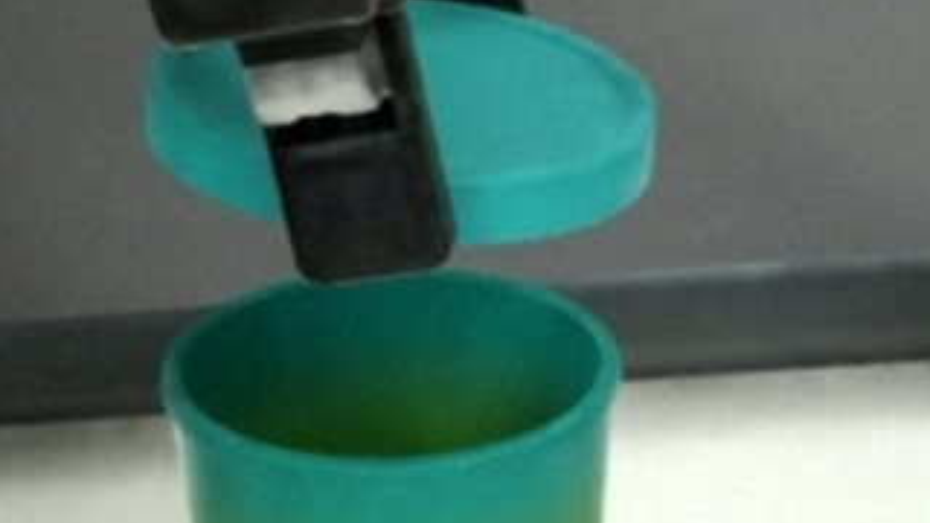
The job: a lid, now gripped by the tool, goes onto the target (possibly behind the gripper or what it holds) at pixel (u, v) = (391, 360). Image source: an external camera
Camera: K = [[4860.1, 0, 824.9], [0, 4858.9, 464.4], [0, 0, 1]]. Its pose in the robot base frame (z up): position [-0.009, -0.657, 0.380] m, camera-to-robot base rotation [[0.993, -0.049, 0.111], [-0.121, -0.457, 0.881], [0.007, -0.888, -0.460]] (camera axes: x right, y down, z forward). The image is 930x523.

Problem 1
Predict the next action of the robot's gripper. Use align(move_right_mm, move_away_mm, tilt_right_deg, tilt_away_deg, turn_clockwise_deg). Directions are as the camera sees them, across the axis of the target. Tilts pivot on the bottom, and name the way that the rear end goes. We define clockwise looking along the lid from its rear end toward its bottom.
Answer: align(-2.3, -4.1, -6, -2, 0)
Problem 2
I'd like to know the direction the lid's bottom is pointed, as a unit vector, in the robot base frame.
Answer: [-0.11, -0.02, -0.99]
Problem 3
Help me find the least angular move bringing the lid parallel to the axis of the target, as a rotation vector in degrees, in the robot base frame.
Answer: [1, -6, 0]
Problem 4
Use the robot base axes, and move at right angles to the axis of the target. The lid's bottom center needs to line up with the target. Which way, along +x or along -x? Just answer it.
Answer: -x
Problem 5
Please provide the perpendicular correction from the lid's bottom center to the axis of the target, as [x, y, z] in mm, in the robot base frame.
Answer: [-2.4, -4.0, 0.0]
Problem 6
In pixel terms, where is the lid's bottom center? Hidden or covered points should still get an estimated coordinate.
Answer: (399, 145)
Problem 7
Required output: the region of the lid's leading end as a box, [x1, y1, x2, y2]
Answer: [145, 53, 650, 246]
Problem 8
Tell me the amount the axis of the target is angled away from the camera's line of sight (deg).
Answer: 64 degrees
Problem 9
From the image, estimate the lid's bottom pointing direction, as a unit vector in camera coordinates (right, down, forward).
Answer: [-0.11, 0.90, 0.42]
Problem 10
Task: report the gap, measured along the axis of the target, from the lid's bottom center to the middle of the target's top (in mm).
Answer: 32 mm
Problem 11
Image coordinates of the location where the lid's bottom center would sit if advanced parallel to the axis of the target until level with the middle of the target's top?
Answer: (406, 348)
